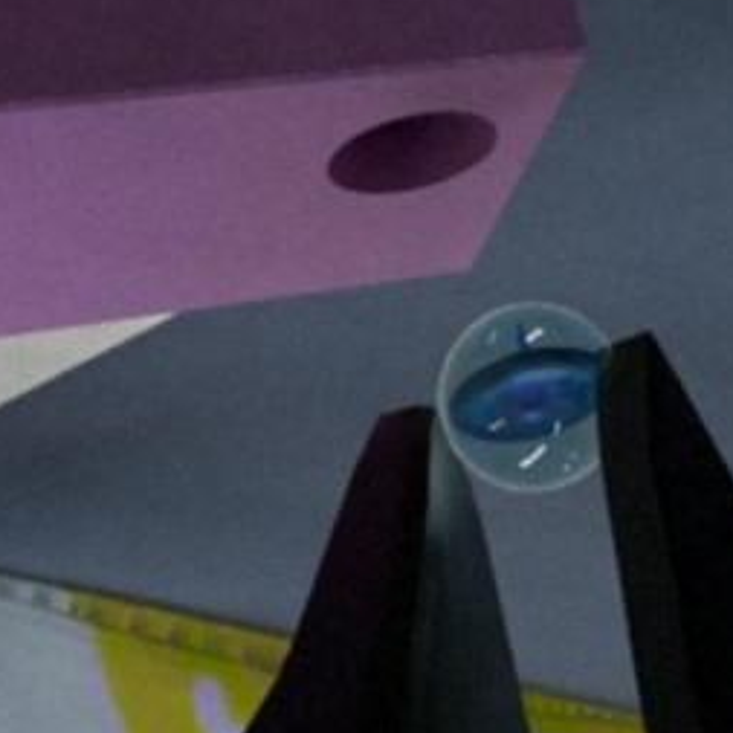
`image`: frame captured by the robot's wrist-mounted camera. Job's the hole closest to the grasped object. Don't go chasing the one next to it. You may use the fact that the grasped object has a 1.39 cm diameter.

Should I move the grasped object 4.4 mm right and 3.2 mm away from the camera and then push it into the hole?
No. That move goes the wrong way. Swing the grasped object's back end 16 degrees away from the camera, pivoting on its leading end. Move the grasped object 4.4 mm left and 3.2 mm away from the camera. Then guide it straight in.
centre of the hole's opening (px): (413, 154)
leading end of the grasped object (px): (512, 321)
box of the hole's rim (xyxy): [326, 111, 497, 193]
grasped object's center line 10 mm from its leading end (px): (540, 430)
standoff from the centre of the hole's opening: 17.4 mm
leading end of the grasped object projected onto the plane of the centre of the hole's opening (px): (460, 125)
